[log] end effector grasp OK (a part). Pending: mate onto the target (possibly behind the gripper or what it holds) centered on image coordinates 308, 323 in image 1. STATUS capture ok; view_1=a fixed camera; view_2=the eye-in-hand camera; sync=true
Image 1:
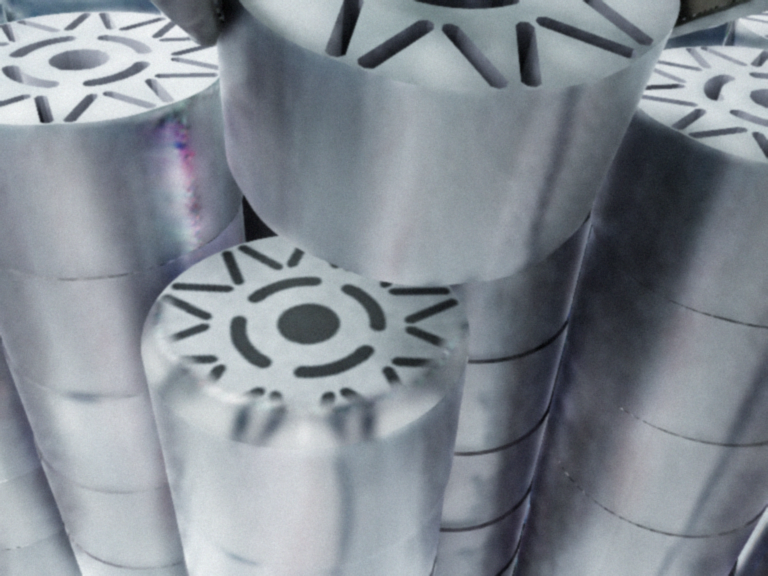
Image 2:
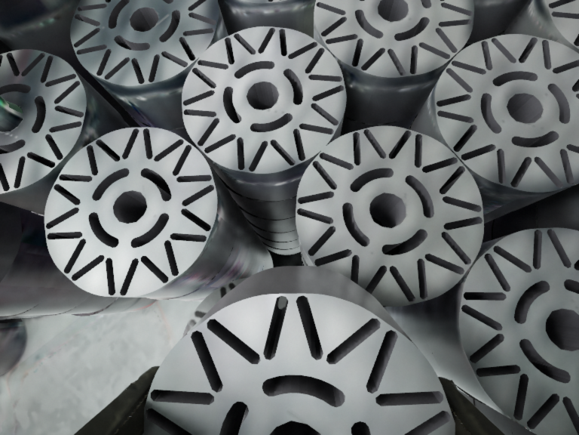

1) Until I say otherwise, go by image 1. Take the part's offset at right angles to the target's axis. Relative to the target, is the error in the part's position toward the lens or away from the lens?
Away from the lens

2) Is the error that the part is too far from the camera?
Yes

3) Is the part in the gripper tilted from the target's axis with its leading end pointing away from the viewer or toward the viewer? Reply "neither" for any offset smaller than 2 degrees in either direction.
Away

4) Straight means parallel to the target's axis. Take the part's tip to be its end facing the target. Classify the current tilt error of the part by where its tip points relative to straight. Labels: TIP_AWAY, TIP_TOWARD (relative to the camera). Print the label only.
TIP_AWAY

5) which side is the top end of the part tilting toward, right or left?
right

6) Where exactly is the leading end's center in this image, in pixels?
[414, 141]

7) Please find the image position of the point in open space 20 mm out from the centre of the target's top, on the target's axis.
[306, 252]

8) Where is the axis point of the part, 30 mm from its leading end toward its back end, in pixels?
[437, 5]

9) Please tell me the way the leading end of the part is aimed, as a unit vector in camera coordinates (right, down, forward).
[-0.10, 0.61, 0.78]

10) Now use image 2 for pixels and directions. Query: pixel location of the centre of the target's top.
[254, 354]

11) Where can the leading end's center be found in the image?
[298, 370]

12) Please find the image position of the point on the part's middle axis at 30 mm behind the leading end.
[296, 423]

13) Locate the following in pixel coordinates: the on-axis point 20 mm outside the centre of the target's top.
[246, 362]

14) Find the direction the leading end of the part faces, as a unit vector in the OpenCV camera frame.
[0.05, -0.01, 1.00]

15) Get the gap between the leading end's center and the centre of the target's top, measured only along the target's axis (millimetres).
43.6 mm

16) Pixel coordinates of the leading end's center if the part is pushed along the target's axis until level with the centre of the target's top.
[301, 351]

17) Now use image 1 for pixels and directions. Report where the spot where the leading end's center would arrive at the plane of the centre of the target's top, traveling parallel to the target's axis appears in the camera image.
[402, 307]
